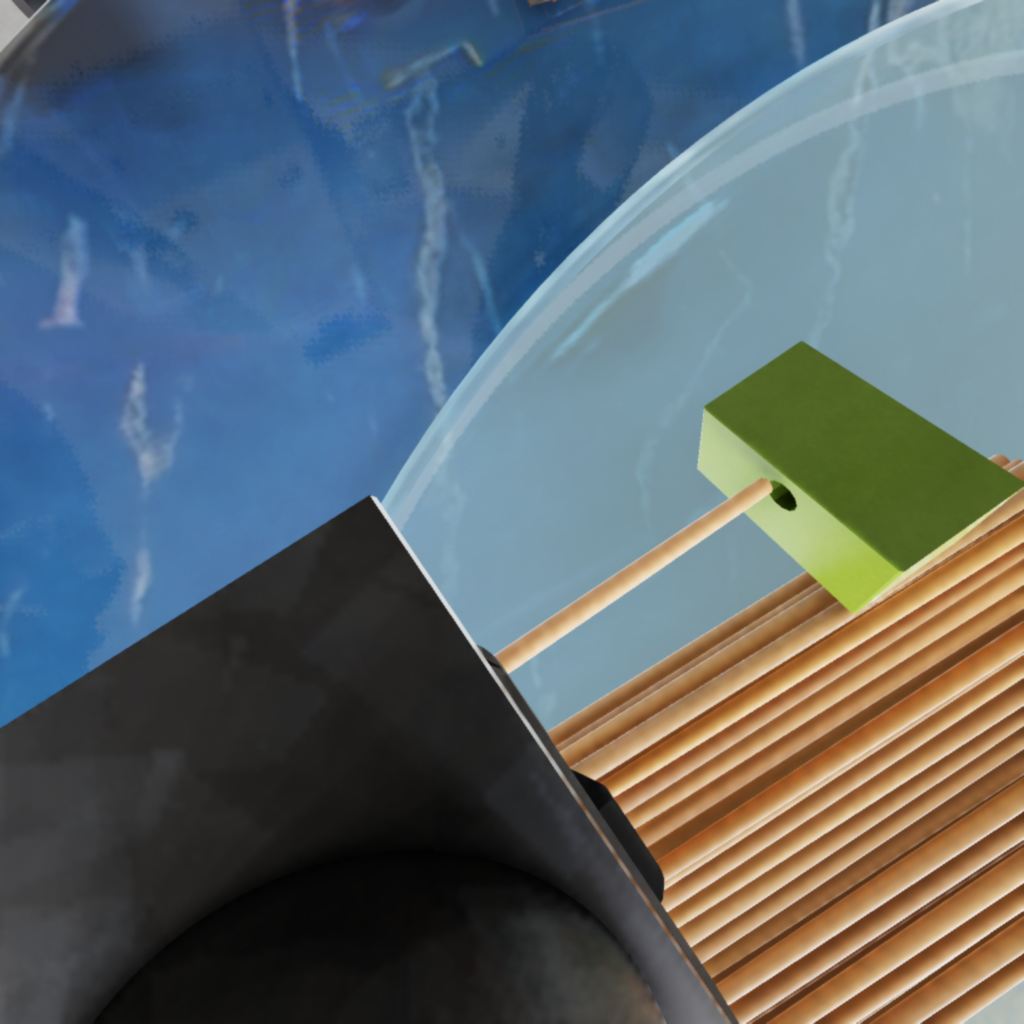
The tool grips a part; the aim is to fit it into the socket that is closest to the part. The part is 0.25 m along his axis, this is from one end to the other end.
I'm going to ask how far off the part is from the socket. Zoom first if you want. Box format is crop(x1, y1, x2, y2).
crop(690, 390, 820, 520)
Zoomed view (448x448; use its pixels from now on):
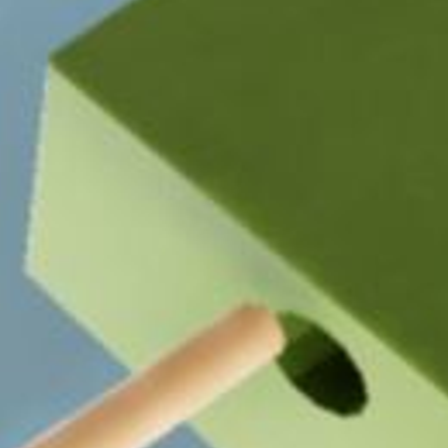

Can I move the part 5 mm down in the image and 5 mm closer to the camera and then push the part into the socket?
No. That move goes the wrong way. Shift the part 5 mm down in the image and 5 mm farther from the camera. Then push it straight in.
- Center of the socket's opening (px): (314, 364)
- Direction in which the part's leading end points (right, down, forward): [0.83, -0.55, 0.05]

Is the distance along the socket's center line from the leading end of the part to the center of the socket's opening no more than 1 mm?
No
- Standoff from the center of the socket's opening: 3 mm
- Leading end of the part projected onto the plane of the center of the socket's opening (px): (300, 300)
